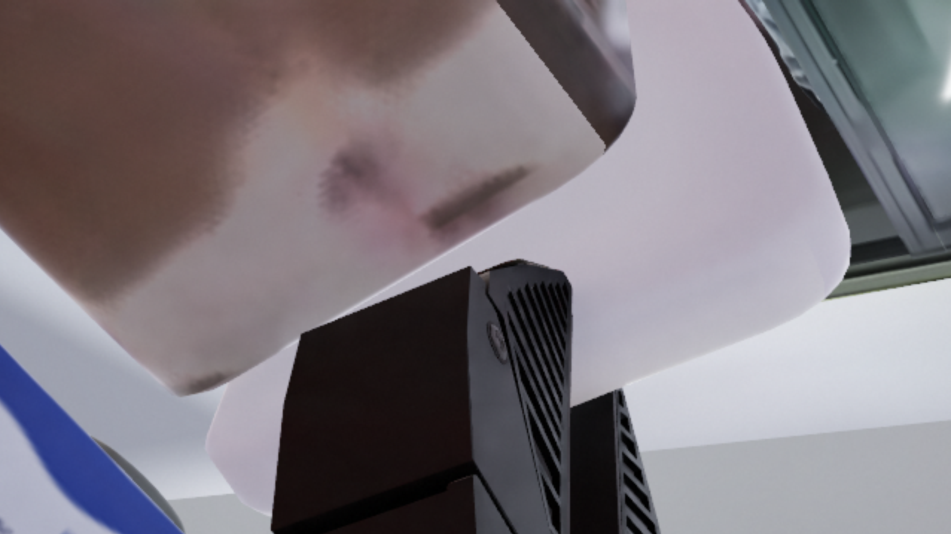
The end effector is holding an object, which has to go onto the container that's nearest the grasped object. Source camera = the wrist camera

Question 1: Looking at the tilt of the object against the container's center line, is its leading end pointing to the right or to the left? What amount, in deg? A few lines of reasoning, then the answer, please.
Leading end at [461, 160]
20 mm back along its center line: [501, 235]
If it were straight, that would be at [512, 229]
The difference has a component of 12.3 px to the left
At about 4.47 px/mm, that's 12.3 / 4.47 = 2.8 mm
Its back end leans asin(2.8 / 20) = 8° that way, so its leading end points to the right
Answer: Right, 8 degrees
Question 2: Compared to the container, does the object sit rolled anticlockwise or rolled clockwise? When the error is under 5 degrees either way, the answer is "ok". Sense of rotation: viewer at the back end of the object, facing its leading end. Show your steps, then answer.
Across its leading end, its midline runs from [269, 248] to [673, 64]
Matched to the container, that would run from [271, 244] to [674, 67]
So it's rolled about 3° clockwise
Answer: ok
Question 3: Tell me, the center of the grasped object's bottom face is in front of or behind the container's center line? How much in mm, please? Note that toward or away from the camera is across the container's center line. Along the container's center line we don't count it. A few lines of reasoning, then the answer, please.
Leading end at [461, 160], container at [426, 120]
Gap along the axis ≈ 10.1 mm
Pushed straight on, it lands at [434, 124]
Its miss has a component of 9.0 px toward the viewer
Scale that way ≈ 1.25 px/mm
Offset = 9.0 / 1.25 = 7.2 mm
Answer: In front, 7.2 mm
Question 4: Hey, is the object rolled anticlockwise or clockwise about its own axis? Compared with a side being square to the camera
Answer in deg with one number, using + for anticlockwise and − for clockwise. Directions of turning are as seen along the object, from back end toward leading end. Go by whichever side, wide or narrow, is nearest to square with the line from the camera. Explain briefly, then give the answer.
Across its leading end, its midline runs from [269, 248] to [673, 64]
Square to the camera, that would run from [265, 267] to [663, 50]
So it's rolled about 13° anticlockwise
Answer: 13
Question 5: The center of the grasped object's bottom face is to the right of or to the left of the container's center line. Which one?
Right
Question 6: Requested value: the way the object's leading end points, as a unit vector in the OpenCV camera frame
[-0.46, -0.79, -0.41]
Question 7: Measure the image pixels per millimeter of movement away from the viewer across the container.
1.2
